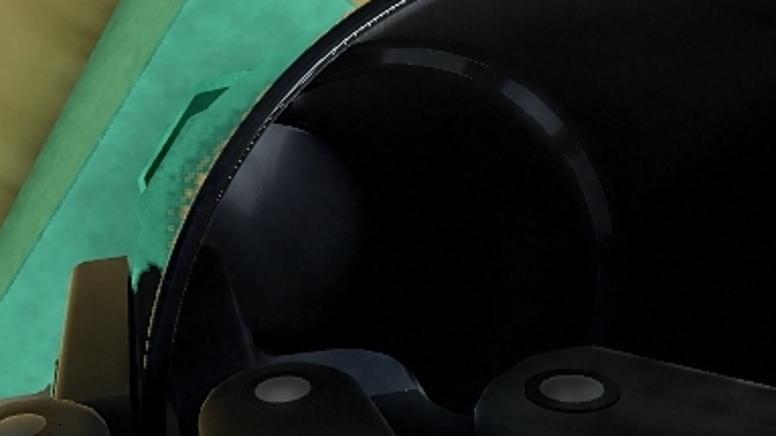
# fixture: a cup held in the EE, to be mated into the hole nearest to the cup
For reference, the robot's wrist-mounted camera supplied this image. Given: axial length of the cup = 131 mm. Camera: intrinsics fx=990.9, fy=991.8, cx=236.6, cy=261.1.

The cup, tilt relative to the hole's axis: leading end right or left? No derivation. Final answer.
left
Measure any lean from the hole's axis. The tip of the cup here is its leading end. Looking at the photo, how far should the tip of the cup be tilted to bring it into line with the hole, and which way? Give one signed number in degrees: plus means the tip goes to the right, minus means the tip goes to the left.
8°
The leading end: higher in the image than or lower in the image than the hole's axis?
lower
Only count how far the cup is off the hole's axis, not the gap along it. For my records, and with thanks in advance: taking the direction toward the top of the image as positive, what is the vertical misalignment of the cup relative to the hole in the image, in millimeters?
-4 mm
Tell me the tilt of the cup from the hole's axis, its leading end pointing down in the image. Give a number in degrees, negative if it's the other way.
-3
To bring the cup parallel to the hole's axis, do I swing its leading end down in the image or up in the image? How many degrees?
down, 3 deg
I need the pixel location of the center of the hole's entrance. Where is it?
(284,204)
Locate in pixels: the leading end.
(263,223)
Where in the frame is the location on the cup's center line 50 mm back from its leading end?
(329,259)
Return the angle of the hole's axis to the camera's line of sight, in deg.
6 deg
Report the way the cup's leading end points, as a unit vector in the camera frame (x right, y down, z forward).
[-0.19, -0.15, 0.97]
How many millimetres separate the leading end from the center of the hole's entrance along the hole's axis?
Unclear when looking along the axis: probably 0 to 21 mm. A side view would settle it.
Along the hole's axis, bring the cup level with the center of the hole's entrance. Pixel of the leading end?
(261,222)
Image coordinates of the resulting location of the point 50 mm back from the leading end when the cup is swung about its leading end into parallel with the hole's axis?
(289,241)
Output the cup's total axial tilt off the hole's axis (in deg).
8 deg
